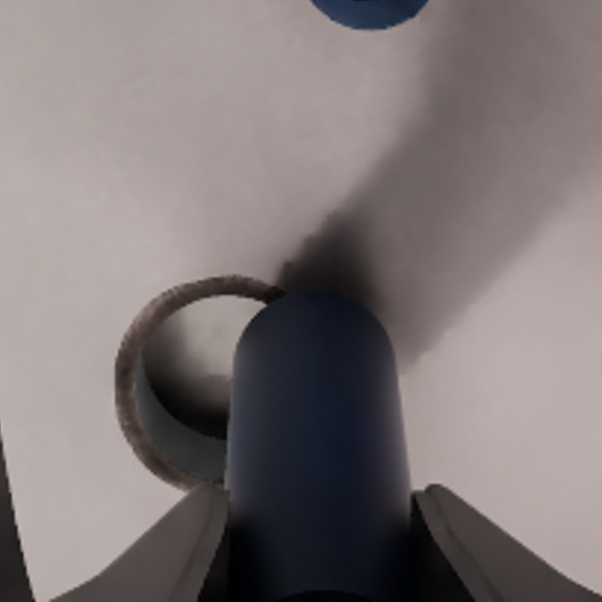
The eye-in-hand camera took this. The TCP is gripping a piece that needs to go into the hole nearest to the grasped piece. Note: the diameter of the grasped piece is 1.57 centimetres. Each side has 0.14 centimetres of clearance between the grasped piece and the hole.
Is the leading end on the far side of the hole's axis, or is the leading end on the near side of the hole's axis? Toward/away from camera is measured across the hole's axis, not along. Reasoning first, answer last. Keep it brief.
Leading end at (314, 370), hole at (229, 389)
Gap along the axis ≈ 4.5 mm
Pushed straight in, it lands at (314, 347)
Its miss has a component of 46.5 px to the near side
Scale that way ≈ 10.18 px/mm
Offset = 46.5 / 10.18 = 4.6 mm
Answer: near side
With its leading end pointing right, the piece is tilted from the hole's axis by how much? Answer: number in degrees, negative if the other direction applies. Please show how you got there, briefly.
Leading end at (314, 370)
30 mm back along its center line: (320, 549)
If it were straight, that would be at (315, 558)
The difference has a component of 4.5 px right
At about 12.66 px/mm, that's 4.5 / 12.66 = 0.4 mm
Its tail end leans asin(0.4 / 30) = 1° that way, so its leading end points left
Answer: -1
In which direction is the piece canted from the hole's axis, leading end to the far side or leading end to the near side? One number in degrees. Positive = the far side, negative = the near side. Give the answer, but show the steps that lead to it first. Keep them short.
Leading end at (314, 370)
30 mm back along its center line: (320, 549)
If it were straight, that would be at (315, 558)
The difference has a component of 9.0 px to the near side
At about 12.56 px/mm, that's 9.0 / 12.56 = 0.7 mm
Its tail end leans asin(0.7 / 30) = 1° that way, so its leading end points to the far side
Answer: 1
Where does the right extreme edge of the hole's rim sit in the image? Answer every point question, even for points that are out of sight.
(324, 394)
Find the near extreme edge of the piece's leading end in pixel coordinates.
(317, 287)
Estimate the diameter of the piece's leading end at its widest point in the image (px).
166 px
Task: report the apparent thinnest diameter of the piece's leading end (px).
163 px
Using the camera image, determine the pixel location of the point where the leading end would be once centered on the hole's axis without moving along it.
(227, 413)
